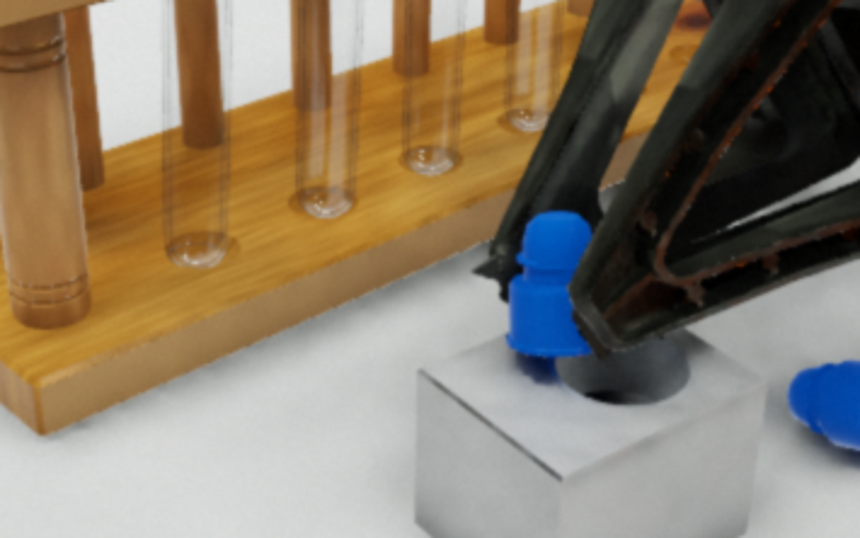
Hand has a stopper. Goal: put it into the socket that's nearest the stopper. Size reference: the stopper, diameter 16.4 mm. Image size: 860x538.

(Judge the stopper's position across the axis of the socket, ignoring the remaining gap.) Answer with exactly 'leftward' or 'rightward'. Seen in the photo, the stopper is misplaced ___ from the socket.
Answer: leftward

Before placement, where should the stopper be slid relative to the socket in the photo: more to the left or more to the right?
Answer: It should be slid more to the right.

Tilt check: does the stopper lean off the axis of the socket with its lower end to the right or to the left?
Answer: right

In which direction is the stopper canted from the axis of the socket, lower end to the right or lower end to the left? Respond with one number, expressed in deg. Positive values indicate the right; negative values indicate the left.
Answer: 5

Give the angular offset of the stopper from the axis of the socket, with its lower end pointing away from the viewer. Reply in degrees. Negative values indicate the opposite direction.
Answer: -16

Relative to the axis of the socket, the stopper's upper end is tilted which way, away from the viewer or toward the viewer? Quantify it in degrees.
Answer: 16° away

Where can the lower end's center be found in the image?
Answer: x=559, y=341

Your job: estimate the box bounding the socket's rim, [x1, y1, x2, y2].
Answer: [555, 330, 689, 405]

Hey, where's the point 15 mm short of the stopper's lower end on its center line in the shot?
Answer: x=558, y=248

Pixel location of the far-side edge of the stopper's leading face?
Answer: x=562, y=326

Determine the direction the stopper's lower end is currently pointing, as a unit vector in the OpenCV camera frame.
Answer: [0.02, 0.97, 0.24]

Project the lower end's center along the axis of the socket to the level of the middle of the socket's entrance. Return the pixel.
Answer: x=557, y=362

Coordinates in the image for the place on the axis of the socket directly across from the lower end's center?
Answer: x=624, y=345

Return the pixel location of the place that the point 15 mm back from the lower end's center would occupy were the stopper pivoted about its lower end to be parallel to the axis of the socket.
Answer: x=564, y=258

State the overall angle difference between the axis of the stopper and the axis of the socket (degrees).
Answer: 17
